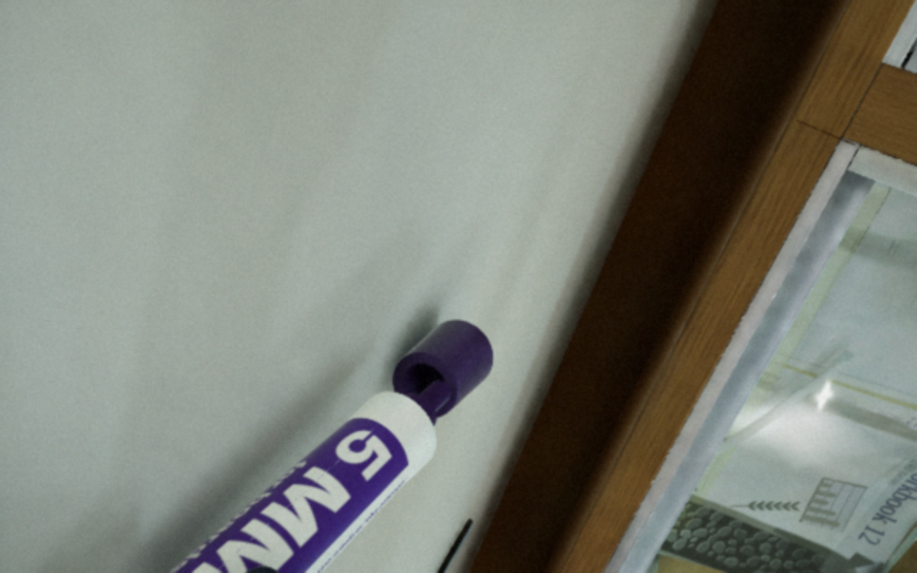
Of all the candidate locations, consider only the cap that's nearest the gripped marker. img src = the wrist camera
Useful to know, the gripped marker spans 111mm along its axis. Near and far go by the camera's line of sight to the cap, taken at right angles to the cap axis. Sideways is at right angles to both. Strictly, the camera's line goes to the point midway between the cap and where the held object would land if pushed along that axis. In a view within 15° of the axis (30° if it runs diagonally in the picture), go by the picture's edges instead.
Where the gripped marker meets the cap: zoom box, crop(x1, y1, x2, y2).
crop(330, 350, 520, 540)
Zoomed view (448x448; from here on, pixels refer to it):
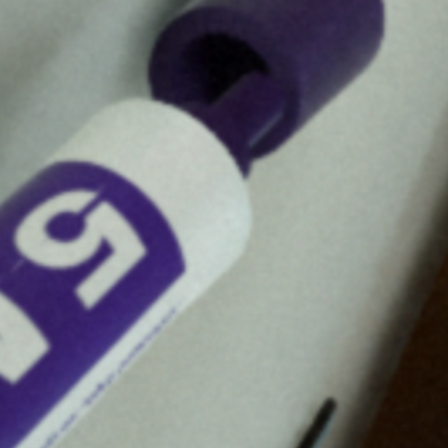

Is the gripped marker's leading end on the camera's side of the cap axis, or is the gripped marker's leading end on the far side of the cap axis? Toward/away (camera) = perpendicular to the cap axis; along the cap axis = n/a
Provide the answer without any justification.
camera's side

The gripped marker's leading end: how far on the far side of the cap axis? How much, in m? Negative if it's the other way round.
-0.0089

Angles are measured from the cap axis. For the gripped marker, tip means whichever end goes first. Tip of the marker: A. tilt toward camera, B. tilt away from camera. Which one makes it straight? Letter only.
B

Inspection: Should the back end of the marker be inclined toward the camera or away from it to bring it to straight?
The back end should be inclined 10° toward the camera.

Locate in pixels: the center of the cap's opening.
(222, 86)

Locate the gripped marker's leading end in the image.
(272, 86)

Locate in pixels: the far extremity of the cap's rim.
(187, 119)

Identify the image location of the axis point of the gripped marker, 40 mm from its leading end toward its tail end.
(20, 325)

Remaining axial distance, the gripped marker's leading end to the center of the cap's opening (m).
0.0079 m

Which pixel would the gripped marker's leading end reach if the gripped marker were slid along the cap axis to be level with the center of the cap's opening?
(302, 57)

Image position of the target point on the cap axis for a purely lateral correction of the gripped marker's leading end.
(189, 116)
